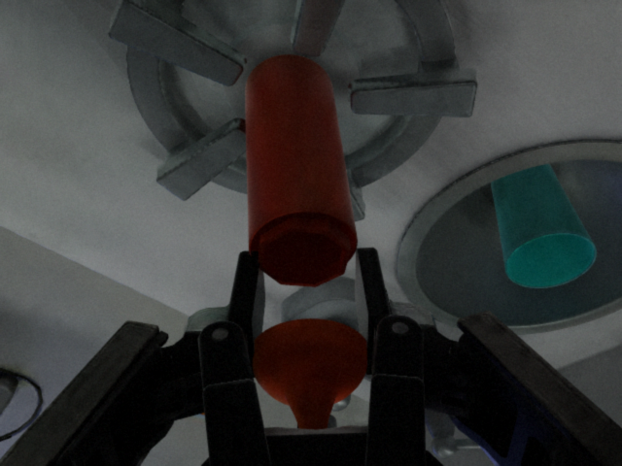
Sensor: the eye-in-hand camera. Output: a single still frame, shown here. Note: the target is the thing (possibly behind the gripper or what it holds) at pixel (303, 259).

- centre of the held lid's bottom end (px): (309, 354)
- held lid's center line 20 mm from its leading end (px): (309, 416)
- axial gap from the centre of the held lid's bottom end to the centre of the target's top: 26.9 mm
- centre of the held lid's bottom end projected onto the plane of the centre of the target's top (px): (309, 281)

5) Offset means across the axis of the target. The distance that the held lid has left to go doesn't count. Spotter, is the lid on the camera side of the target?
No

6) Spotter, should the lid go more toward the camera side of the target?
Yes

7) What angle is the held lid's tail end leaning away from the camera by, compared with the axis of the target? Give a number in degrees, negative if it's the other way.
-4

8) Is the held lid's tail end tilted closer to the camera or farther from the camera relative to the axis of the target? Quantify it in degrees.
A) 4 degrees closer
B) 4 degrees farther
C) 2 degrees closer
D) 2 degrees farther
A

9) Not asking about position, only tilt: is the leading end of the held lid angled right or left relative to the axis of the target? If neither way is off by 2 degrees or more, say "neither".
neither
